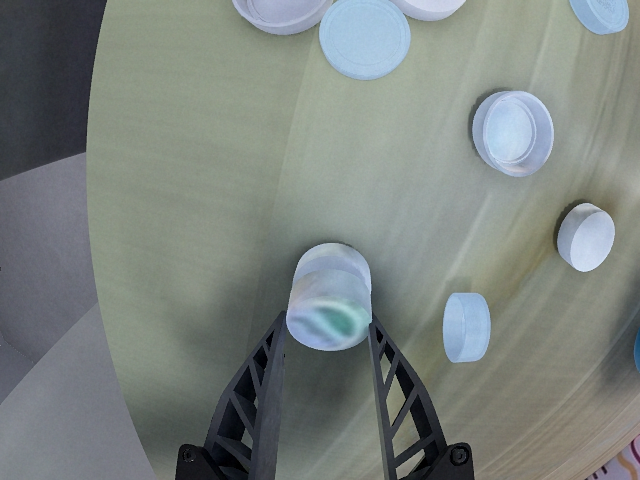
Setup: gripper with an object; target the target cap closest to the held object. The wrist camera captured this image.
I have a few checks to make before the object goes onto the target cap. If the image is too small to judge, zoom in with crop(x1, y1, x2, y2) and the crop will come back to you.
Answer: crop(260, 210, 390, 340)
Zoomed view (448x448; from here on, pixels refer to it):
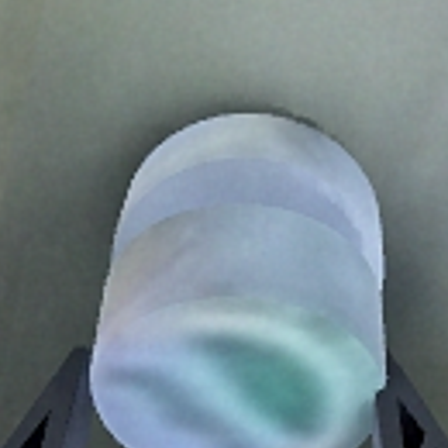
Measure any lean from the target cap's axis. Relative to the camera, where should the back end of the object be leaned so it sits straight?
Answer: Toward the camera
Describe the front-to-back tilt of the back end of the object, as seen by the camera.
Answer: Leaning away from the camera
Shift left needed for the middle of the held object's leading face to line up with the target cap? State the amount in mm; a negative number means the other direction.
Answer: -0.1
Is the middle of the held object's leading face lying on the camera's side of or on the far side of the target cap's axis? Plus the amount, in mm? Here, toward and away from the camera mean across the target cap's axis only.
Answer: Camera's side, 0.3 mm
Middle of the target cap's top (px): [246, 280]
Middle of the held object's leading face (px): [242, 308]
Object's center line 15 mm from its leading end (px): [237, 404]
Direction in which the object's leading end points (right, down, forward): [0.06, -0.56, 0.83]
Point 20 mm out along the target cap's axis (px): [235, 380]
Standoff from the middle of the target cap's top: 6.5 mm
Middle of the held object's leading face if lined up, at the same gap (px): [242, 310]
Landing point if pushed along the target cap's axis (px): [245, 278]
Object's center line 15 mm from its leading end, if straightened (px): [233, 386]
